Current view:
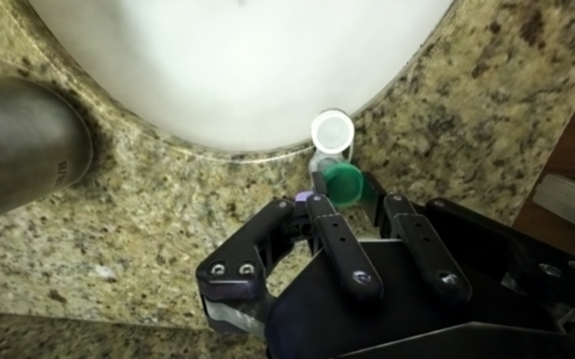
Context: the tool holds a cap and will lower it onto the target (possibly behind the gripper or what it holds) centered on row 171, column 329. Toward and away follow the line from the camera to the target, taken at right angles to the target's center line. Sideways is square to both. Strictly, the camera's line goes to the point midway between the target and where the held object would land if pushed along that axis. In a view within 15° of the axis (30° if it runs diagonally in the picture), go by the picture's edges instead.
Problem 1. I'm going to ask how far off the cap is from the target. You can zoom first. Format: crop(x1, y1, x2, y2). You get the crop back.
crop(290, 110, 390, 210)
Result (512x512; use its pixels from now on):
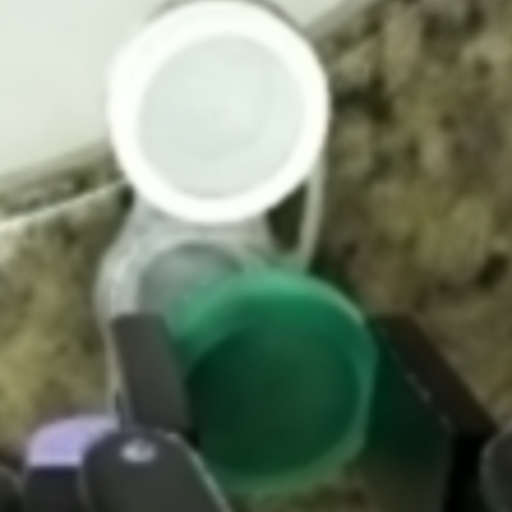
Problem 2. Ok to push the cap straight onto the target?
No. Tilt the cap's rear end 5 deg toward the viewer, pivoting on its leading end. Move the cap 5 mm to the left and 3 mm toward the viewer. Then slide it straight on.
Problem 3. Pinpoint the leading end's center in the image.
(257, 368)
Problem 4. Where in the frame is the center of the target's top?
(199, 314)
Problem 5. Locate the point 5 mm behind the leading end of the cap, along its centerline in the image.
(263, 386)
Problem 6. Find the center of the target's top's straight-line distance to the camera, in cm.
19.1 cm
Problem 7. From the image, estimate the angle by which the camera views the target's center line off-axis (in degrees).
23
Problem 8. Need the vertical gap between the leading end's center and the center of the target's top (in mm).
19
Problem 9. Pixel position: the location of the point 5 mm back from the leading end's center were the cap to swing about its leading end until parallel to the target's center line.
(263, 383)
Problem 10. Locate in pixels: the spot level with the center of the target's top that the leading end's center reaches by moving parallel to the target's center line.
(235, 316)
